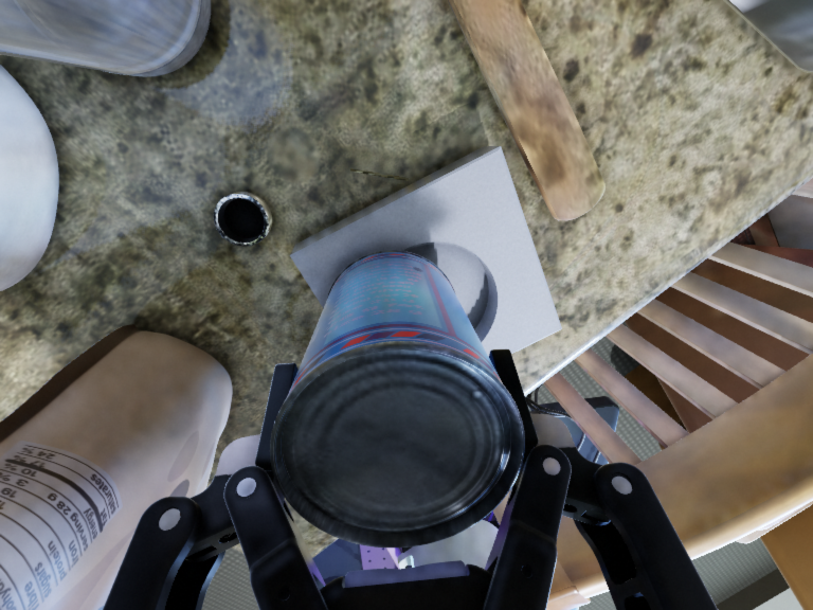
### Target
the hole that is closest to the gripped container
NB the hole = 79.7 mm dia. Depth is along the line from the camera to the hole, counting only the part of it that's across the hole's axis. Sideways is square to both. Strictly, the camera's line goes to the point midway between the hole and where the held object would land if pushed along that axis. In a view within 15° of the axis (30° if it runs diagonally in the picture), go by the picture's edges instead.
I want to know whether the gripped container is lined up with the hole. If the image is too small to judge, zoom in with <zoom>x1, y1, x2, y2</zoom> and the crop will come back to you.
<zoom>200, 150, 600, 550</zoom>
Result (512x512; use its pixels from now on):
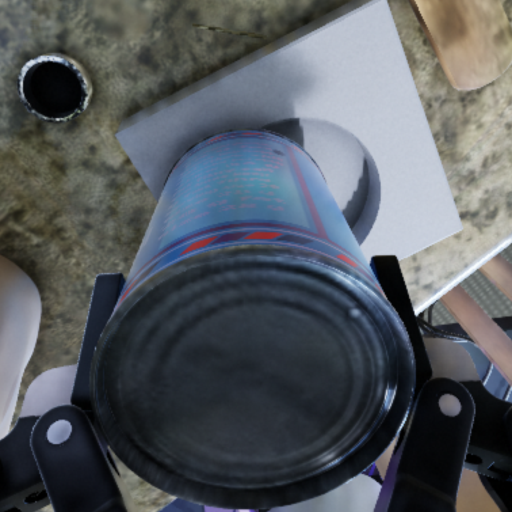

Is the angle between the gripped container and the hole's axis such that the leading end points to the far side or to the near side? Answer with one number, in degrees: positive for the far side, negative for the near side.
3

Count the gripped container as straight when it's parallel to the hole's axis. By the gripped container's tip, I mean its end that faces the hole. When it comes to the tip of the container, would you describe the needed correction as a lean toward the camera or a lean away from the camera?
Toward

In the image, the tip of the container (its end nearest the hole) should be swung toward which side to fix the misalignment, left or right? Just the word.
left

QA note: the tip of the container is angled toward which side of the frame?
Right

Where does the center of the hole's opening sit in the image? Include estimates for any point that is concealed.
x=297, y=203

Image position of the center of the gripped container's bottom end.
x=246, y=210

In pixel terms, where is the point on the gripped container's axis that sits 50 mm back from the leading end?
x=248, y=265

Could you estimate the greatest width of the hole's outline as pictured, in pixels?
174 px

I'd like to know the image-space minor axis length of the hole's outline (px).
157 px

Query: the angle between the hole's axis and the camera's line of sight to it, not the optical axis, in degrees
26°

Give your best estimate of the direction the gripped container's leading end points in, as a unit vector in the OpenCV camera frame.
[-0.05, -0.36, 0.93]

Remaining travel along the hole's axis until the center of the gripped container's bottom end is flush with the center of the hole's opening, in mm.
3.5 mm

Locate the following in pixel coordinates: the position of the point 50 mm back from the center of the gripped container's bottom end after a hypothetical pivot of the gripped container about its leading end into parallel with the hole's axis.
x=261, y=267

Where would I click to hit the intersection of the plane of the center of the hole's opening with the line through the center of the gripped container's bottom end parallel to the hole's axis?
x=245, y=207

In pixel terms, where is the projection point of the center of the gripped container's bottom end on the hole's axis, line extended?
x=298, y=206

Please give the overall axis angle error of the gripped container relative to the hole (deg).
5°
